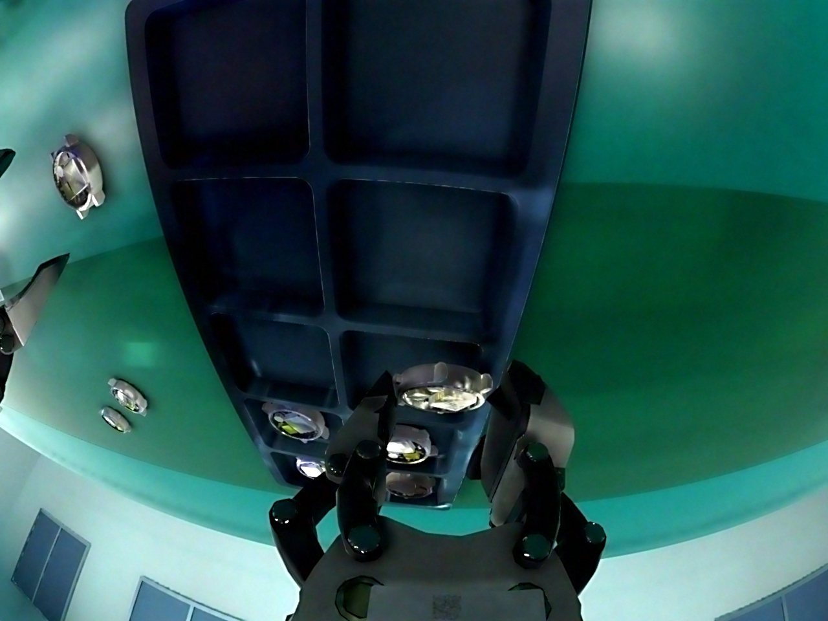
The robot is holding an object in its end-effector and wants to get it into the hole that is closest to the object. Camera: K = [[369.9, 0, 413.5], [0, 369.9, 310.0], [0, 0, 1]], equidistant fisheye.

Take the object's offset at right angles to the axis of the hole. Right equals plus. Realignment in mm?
-15 mm
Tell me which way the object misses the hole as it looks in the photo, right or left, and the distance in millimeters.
Right, 15 millimeters
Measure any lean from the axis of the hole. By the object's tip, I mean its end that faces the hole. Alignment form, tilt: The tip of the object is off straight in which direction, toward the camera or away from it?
The tip is off straight by 18° toward the camera.
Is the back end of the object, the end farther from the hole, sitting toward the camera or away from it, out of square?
Away from it
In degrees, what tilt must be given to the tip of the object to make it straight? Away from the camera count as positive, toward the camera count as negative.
+18°
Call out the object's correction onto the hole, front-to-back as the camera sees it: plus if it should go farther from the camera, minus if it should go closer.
+18 mm
